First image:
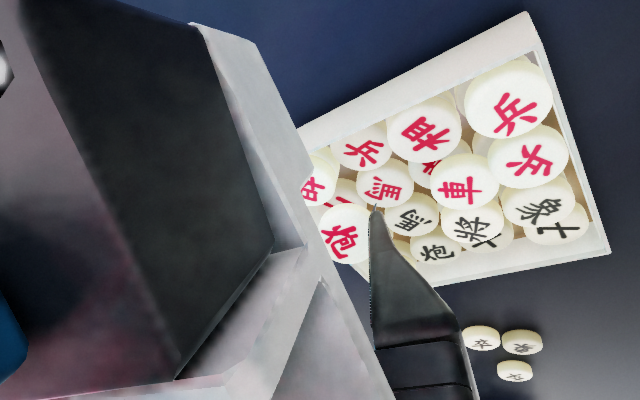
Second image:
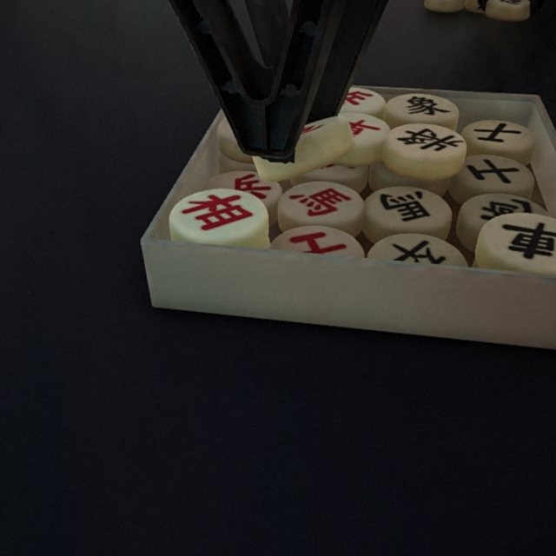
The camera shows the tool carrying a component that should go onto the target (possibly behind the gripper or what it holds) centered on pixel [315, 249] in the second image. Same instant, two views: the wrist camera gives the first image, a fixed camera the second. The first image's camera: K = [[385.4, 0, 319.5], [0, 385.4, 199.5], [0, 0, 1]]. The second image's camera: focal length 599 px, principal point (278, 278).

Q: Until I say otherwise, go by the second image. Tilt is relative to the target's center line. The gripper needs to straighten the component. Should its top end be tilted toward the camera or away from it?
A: toward

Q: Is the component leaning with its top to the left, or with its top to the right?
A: Top to the left

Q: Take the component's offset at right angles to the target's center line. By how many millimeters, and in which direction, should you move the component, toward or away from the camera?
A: 10.8 mm toward the camera

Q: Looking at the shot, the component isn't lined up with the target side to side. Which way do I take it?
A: Right

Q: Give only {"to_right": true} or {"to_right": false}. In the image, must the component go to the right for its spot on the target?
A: {"to_right": true}
